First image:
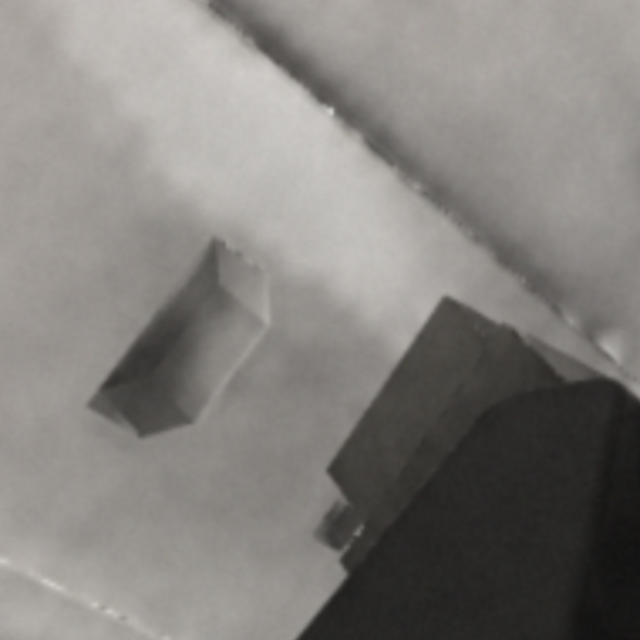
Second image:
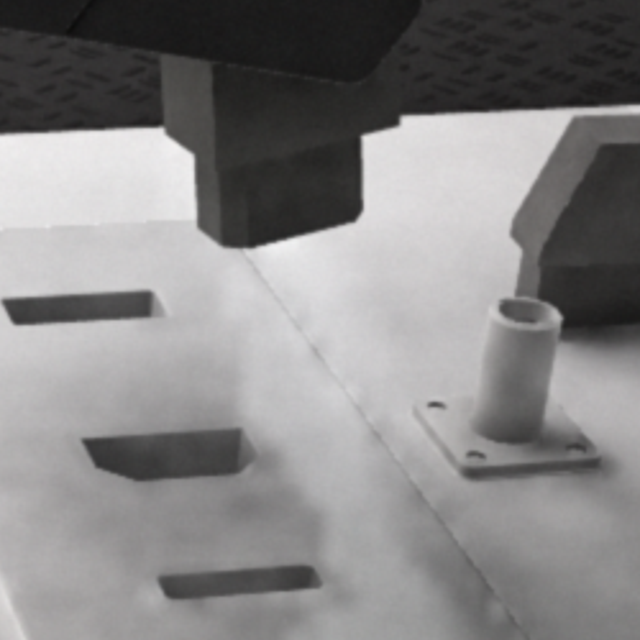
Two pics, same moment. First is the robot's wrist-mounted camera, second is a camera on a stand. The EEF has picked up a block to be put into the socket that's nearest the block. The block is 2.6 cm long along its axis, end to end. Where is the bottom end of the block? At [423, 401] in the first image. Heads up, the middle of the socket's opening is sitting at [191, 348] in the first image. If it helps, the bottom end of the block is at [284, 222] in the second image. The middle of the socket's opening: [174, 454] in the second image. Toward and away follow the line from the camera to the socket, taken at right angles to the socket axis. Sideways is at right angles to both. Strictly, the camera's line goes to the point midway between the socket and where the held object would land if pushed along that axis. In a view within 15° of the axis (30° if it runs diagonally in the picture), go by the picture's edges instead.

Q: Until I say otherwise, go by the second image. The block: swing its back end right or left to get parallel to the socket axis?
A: Right
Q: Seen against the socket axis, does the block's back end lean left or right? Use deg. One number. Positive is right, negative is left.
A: -8
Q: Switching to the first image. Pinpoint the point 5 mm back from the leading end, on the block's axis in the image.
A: [450, 433]
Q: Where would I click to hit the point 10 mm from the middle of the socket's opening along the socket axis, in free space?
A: [238, 392]
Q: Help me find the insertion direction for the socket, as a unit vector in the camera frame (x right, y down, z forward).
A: [-0.54, -0.38, 0.75]
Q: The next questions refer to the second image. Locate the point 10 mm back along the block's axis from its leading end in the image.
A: [281, 132]
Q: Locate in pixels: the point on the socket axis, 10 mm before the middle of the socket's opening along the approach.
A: [182, 372]
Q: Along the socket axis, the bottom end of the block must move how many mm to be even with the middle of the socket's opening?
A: 27.9 mm
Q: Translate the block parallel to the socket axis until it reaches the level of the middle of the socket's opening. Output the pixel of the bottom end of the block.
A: [257, 456]
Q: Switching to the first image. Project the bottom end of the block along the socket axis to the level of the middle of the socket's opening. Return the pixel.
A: [265, 279]
